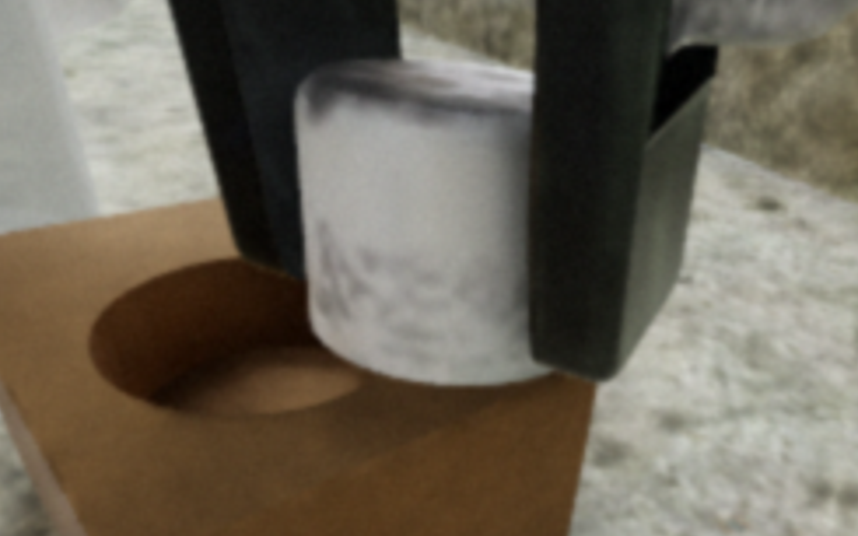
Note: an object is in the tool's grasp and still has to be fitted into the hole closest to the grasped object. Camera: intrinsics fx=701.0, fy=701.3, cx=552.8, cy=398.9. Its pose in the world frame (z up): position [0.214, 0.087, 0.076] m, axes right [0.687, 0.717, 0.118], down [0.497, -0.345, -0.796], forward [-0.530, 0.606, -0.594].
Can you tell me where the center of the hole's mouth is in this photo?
(262, 322)
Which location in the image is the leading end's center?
(455, 313)
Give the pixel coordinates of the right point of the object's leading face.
(586, 312)
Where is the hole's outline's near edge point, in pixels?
(249, 414)
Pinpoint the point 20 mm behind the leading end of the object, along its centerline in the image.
(465, 108)
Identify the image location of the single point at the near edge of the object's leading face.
(478, 385)
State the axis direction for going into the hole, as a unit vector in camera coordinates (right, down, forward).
[-0.12, 0.80, 0.59]
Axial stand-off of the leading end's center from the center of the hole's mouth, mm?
3.6 mm
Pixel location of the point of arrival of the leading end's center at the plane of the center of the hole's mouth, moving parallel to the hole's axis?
(454, 343)
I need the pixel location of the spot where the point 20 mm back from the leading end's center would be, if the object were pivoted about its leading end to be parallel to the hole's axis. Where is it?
(464, 112)
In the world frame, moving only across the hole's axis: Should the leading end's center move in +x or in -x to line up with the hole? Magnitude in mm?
-x, 14.2 mm
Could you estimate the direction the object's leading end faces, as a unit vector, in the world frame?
[0.06, -0.05, -1.00]
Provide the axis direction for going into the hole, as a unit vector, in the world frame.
[0.00, 0.00, -1.00]
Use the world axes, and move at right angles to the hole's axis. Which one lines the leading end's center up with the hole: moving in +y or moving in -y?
-y
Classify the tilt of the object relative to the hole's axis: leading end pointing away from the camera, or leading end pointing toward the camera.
toward
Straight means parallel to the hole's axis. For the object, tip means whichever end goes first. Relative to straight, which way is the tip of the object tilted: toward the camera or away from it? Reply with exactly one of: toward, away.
toward
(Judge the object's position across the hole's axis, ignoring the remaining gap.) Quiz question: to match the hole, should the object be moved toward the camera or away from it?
Away from it
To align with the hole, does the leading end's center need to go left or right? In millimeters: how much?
left, 19.4 mm
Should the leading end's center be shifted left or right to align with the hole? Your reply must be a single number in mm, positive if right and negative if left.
-19.4
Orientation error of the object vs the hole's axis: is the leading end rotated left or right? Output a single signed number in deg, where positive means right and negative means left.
-1
